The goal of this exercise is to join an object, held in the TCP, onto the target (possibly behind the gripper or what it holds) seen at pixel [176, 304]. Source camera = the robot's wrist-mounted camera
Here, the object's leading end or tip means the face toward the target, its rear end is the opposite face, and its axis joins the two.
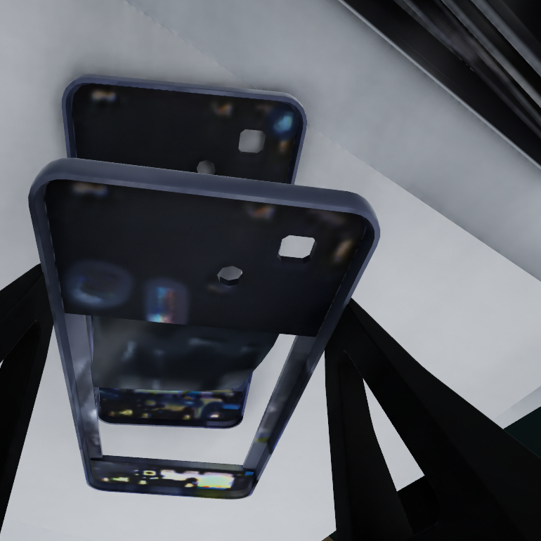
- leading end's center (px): (183, 386)
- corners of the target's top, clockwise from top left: (55, 73), (314, 98), (241, 431), (95, 424)
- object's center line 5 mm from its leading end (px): (182, 399)
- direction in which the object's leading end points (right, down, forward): [0.02, -0.72, 0.69]
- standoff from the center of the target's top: 40.3 mm
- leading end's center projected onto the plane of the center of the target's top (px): (186, 315)
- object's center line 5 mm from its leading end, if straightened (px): (183, 397)
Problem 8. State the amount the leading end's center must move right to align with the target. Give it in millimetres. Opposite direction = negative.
-4.7
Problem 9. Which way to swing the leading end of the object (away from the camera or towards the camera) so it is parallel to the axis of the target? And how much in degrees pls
8° away
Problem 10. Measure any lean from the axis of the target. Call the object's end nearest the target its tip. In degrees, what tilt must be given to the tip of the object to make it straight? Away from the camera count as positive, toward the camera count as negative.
+8°
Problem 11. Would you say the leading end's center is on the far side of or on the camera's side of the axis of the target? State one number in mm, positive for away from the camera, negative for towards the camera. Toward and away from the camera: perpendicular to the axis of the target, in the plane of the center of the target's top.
5.3
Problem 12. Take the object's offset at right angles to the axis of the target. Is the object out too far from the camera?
Yes
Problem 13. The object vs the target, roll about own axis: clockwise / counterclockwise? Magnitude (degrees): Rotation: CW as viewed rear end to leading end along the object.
2° clockwise
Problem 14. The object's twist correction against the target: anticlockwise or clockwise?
The twist correction is anticlockwise.
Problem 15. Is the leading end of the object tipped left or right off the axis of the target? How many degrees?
1° right
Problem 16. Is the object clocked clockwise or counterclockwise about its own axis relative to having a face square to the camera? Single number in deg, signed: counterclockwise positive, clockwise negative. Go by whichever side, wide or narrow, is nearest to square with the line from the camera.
-2
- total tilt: 9°
